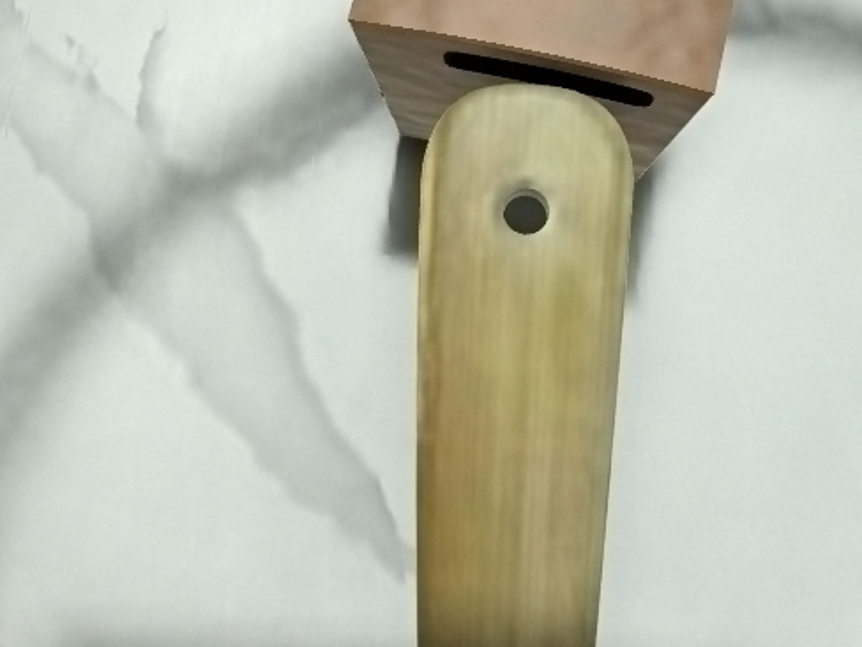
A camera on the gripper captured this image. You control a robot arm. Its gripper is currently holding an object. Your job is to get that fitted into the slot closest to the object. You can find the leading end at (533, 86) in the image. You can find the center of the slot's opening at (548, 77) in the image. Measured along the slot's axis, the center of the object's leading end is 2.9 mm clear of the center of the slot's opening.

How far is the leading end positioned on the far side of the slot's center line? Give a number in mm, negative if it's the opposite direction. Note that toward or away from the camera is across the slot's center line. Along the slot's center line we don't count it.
-3.7

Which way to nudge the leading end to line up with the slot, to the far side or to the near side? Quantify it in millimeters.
far side, 3.7 mm

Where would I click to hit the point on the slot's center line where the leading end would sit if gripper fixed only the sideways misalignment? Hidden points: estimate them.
(544, 96)

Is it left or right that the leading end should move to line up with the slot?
right

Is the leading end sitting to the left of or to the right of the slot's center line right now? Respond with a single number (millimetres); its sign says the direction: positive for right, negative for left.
-1.7

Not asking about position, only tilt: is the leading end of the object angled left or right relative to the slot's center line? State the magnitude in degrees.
left, 8 degrees

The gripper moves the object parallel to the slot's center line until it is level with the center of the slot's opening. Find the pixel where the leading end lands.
(538, 67)
